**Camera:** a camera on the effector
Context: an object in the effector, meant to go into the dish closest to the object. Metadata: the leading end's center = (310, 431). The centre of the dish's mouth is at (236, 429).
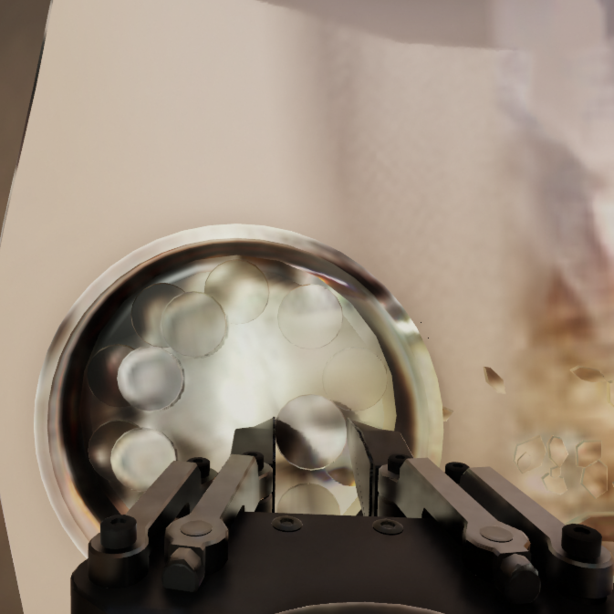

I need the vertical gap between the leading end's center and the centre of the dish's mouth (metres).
0.0147 m
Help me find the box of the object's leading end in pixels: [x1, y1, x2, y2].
[273, 394, 347, 470]
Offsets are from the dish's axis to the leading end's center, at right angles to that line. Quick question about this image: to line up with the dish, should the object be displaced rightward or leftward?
It should be displaced leftward.
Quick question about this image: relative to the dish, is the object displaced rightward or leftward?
It's displaced rightward.
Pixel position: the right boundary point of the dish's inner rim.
(429, 441)
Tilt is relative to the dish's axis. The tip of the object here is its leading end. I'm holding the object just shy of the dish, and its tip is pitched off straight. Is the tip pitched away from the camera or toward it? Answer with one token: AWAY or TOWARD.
AWAY
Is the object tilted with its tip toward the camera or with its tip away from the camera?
It's tilted 20° with its tip away from the camera.
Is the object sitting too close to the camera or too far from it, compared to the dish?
Too close
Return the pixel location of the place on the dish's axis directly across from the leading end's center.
(233, 442)
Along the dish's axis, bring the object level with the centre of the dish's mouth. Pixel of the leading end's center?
(308, 419)
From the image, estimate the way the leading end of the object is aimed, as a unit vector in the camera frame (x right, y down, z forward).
[0.01, 0.28, 0.96]
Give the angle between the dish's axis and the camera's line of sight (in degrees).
18°
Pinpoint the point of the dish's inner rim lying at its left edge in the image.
(47, 417)
